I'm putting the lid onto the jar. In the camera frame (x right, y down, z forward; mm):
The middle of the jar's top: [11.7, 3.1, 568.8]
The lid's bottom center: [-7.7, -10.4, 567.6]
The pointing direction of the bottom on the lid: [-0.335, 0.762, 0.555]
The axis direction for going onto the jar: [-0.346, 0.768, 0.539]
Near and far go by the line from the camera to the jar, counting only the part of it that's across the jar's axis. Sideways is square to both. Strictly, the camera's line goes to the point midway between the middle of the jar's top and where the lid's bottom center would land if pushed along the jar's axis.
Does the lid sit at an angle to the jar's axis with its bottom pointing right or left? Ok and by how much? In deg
0°
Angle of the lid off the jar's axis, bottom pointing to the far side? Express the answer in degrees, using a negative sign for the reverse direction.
1
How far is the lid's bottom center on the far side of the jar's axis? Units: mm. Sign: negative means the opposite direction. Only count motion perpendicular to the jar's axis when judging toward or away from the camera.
1.3
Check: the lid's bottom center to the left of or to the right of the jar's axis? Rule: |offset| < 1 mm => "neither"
Left
